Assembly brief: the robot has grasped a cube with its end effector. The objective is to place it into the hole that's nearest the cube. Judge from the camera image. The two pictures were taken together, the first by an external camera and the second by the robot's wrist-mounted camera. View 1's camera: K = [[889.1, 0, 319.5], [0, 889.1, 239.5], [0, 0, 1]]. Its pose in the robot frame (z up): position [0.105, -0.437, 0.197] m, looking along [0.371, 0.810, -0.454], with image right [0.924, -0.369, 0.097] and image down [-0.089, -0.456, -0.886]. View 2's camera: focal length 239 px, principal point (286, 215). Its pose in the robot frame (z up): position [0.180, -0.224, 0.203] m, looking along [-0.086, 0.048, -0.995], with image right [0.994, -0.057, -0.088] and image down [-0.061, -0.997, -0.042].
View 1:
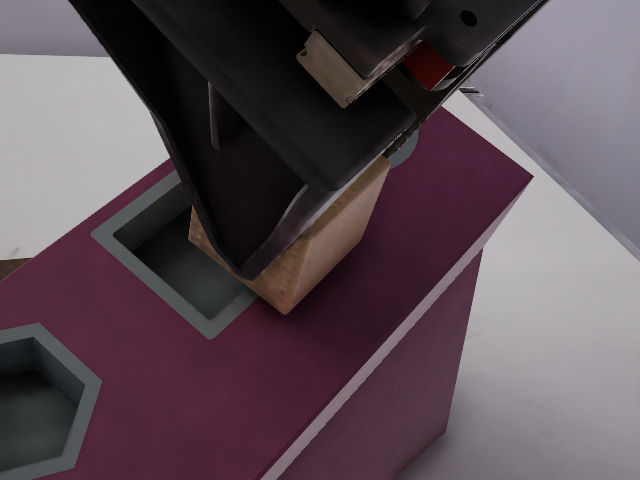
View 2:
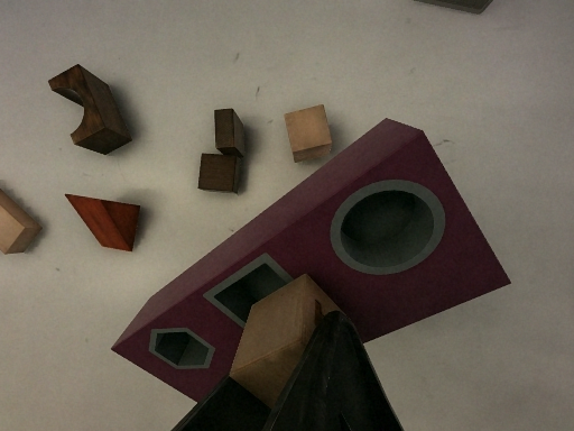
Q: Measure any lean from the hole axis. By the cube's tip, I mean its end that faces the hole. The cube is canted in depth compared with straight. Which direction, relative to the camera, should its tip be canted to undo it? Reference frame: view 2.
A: Toward the camera
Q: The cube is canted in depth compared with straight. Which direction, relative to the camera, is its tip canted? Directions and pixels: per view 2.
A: Away from the camera
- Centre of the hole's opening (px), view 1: (206, 238)
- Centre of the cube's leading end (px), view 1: (276, 240)
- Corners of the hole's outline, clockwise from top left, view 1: (111, 234), (203, 164), (297, 241), (209, 321)
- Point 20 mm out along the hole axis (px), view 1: (218, 188)
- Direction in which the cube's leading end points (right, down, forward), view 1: [-0.19, 0.57, 0.80]
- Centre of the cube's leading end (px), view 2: (300, 311)
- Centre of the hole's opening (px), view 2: (263, 302)
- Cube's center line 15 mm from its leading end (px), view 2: (297, 343)
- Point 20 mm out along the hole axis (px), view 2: (253, 346)
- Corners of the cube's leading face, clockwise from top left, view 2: (251, 304), (306, 271), (350, 319), (295, 345)
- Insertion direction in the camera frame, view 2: [0.08, -0.46, 0.88]
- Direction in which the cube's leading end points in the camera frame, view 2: [0.12, -0.42, 0.90]
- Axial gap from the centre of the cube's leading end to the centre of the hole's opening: 1.6 mm
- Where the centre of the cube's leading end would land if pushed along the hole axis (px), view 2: (300, 308)
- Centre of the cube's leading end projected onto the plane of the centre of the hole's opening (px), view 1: (274, 243)
